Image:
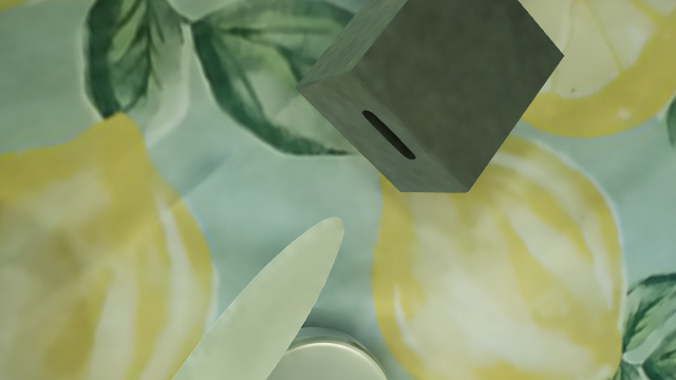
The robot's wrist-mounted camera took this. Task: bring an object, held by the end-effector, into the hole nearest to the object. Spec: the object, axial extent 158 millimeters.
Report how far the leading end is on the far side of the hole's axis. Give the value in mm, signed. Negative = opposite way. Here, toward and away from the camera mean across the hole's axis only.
1.6
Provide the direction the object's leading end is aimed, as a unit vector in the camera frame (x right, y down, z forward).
[0.53, -0.69, 0.48]
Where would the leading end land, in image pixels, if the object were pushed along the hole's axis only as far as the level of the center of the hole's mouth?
(396,144)
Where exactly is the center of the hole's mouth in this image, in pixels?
(389,135)
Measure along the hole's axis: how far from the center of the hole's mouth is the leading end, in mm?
17.6 mm
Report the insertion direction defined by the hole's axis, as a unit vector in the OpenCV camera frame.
[0.58, -0.76, 0.28]
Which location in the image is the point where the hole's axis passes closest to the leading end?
(331,210)
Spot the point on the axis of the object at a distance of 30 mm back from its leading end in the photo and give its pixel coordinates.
(237,355)
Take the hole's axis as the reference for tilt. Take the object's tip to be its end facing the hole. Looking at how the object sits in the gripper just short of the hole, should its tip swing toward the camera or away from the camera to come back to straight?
Its tip should swing 12° toward the camera.
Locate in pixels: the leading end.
(339,219)
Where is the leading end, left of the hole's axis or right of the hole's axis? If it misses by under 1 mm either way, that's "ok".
right
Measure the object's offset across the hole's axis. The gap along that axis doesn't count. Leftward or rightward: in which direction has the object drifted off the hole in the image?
Rightward
